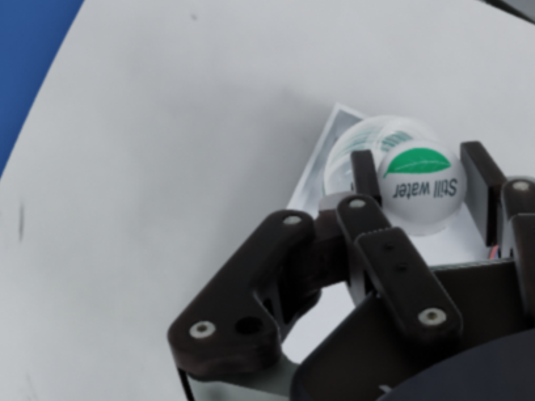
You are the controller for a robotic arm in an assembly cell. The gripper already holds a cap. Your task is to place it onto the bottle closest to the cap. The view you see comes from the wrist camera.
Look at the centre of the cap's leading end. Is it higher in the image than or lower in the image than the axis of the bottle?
lower
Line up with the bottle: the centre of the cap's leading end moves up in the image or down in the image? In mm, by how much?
up, 18.4 mm
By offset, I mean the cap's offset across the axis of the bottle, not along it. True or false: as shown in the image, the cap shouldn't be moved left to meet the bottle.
False
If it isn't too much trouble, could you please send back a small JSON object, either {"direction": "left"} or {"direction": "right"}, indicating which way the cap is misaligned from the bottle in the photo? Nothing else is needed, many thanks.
{"direction": "right"}
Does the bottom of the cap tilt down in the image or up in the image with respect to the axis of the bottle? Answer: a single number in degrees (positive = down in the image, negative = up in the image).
+12
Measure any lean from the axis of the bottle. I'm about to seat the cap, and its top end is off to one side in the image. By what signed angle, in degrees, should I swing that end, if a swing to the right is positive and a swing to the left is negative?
5°
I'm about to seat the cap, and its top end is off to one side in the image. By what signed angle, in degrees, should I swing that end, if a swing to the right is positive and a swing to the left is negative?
5°
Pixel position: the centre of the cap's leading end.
[418, 194]
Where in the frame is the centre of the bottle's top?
[408, 149]
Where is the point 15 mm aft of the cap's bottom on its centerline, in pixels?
[422, 180]
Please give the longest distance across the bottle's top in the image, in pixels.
67 px
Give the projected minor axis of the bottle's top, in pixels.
64 px
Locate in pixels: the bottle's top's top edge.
[407, 116]
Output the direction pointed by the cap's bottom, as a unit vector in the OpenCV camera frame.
[0.08, 0.37, 0.93]
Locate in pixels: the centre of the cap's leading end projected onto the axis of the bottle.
[412, 144]
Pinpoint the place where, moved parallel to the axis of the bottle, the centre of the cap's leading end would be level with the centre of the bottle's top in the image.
[414, 196]
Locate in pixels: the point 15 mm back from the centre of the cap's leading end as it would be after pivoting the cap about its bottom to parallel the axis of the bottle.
[426, 189]
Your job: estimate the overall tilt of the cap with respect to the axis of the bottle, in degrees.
13°
